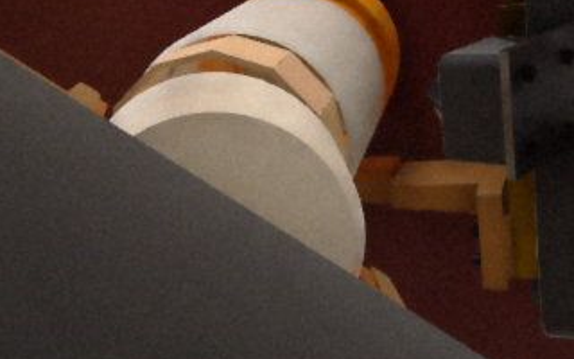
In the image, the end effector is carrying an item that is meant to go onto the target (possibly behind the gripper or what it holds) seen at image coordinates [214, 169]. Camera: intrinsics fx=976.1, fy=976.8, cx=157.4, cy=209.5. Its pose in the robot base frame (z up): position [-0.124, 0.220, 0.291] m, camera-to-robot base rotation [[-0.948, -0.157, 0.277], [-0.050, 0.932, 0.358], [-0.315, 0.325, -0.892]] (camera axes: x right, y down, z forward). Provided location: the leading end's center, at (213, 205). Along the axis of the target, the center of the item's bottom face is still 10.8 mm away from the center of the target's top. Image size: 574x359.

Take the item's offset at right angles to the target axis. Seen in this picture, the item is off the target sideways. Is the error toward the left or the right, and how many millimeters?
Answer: Toward the right, 2.9 mm
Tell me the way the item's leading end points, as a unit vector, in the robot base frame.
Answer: [0.26, 0.03, -0.97]
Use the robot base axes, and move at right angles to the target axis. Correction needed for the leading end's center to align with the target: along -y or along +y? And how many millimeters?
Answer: -y, 3.5 mm
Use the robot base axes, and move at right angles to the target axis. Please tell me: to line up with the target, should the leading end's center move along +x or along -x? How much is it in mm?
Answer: +x, 3.1 mm
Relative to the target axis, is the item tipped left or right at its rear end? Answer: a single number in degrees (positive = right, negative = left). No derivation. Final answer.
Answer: +15
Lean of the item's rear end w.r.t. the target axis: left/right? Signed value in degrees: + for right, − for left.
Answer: +15
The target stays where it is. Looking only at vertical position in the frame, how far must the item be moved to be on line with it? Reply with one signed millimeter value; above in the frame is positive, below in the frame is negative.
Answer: +3.6 mm
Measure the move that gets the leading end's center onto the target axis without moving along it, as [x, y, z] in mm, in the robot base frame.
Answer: [3.1, -3.5, 0.0]
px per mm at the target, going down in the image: 4.8
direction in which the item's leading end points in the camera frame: [0.06, -0.33, 0.94]
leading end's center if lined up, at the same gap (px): (199, 185)
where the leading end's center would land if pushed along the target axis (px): (227, 188)
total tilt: 15°
